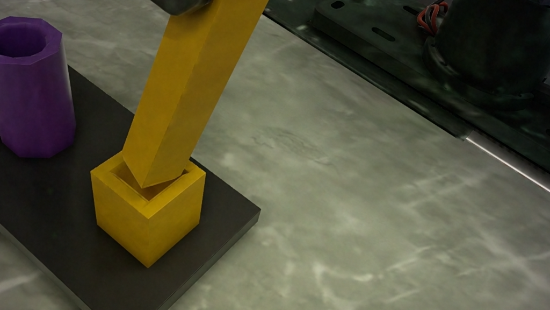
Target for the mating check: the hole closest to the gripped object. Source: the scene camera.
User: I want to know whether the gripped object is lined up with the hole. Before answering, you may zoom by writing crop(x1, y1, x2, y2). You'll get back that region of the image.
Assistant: crop(0, 20, 240, 260)
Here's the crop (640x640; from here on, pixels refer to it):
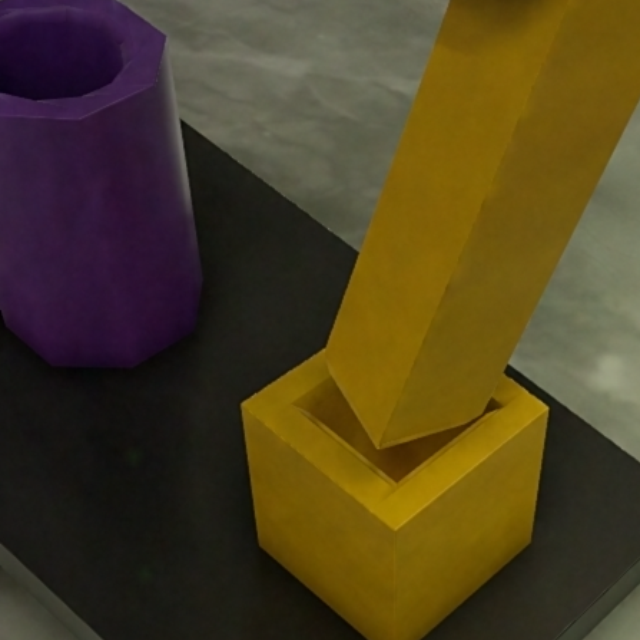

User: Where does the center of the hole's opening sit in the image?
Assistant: (398, 405)

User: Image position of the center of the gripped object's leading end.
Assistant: (398, 398)

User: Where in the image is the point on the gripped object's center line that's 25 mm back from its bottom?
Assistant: (459, 254)

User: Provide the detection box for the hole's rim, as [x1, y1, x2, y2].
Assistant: [295, 332, 498, 485]

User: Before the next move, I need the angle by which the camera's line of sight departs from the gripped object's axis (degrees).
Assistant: 41

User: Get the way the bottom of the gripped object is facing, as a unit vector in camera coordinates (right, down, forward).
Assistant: [-0.43, 0.63, 0.65]

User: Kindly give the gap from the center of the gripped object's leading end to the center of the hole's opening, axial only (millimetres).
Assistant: 4.0

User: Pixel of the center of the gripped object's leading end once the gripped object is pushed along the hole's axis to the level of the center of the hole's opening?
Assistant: (397, 419)

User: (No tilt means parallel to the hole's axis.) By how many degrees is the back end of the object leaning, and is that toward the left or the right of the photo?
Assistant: 15°, toward the right.

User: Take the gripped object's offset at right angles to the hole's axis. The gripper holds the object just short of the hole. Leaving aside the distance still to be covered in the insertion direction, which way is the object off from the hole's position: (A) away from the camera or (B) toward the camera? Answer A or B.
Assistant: B

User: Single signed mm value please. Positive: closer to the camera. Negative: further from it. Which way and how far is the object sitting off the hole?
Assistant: 2.2

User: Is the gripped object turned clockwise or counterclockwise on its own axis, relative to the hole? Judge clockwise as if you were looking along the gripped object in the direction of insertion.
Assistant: Clockwise
